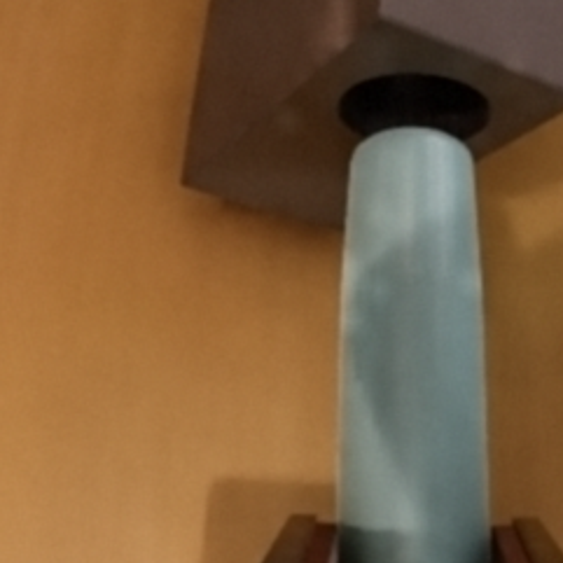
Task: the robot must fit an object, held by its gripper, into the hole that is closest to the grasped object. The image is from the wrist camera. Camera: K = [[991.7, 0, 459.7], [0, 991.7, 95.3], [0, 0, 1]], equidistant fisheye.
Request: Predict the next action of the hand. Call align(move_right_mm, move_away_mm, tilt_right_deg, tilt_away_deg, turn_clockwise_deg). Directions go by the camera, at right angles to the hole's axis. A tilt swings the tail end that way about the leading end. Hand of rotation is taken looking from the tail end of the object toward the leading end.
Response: align(0.2, 3.1, -2, 0, 0)
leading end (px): [411, 148]
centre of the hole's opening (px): [414, 112]
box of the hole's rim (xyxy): [337, 73, 491, 147]
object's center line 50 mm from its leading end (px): [412, 454]
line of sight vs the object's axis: 64 degrees
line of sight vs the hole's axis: 62 degrees
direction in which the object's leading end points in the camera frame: [-0.02, -0.87, 0.49]
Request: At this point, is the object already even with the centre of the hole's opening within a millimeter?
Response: no
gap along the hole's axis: 8.4 mm
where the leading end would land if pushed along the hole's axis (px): [413, 104]
